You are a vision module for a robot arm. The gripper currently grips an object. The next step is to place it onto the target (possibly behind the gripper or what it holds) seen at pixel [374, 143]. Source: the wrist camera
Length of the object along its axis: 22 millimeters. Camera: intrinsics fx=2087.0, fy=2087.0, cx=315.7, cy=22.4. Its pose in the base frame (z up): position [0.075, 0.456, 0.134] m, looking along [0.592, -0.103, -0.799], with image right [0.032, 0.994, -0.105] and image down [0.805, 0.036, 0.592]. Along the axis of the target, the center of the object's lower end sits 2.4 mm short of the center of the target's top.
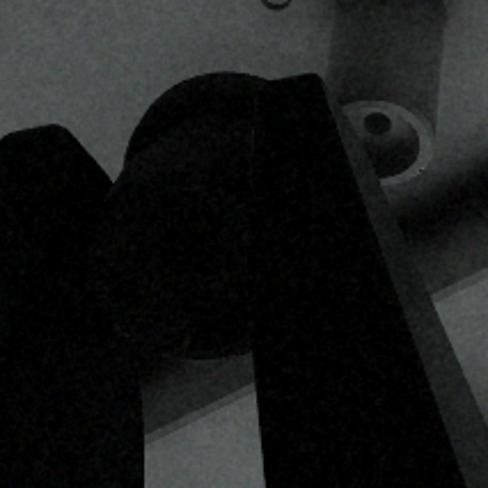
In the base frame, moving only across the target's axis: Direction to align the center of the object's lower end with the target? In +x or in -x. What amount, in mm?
-x, 0.6 mm
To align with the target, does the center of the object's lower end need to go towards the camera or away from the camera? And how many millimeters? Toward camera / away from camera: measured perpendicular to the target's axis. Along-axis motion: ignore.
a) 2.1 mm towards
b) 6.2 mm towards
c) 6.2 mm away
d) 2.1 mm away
a
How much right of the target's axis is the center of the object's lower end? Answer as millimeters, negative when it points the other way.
-9.1
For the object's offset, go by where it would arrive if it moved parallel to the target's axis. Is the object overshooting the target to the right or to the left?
left
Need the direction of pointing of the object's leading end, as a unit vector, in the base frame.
[0.25, 0.06, -0.97]
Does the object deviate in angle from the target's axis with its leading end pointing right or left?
right
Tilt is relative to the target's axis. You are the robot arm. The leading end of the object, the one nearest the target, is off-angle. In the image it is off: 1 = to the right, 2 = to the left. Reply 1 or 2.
1
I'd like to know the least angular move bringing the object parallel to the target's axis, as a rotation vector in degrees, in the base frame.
[-3, 15, 0]
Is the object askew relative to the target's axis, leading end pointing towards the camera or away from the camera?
away
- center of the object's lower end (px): (236, 167)
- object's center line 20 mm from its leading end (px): (170, 310)
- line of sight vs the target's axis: 40.0°
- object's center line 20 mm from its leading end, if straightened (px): (192, 379)
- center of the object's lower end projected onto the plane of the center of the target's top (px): (241, 145)
